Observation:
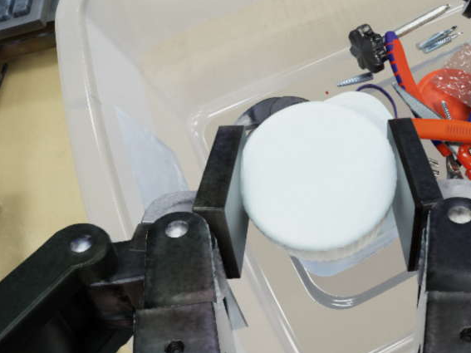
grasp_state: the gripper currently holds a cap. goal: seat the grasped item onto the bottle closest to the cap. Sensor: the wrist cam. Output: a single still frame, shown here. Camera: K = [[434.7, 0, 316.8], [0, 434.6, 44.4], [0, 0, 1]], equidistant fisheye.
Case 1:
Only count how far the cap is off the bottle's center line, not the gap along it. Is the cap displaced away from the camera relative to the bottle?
No

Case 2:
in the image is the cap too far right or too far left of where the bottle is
too far left

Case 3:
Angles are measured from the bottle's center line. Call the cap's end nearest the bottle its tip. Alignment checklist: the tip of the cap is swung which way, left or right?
right

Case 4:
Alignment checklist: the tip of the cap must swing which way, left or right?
left
